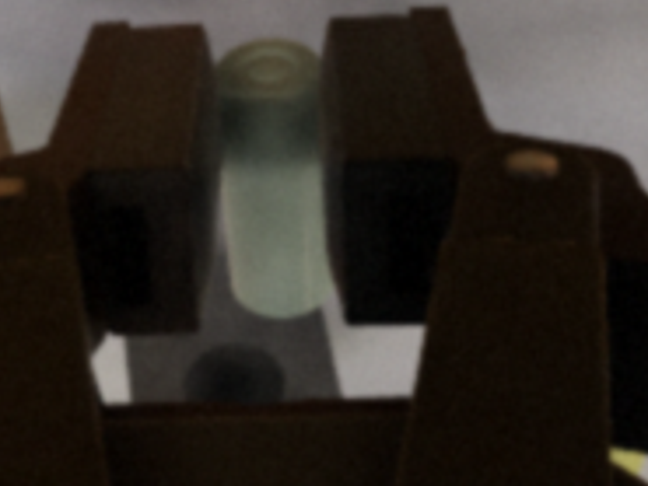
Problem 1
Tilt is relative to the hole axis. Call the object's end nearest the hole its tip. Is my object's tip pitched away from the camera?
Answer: No.

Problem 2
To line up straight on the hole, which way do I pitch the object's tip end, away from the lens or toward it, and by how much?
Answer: Away from the lens, 7°

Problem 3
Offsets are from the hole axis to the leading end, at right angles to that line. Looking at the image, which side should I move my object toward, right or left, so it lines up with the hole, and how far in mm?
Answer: Left, 9.0 mm

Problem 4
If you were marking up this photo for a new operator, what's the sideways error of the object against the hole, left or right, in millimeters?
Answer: Right, 9.0 mm

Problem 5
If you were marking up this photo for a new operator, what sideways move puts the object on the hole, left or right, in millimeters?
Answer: Left, 9.0 mm
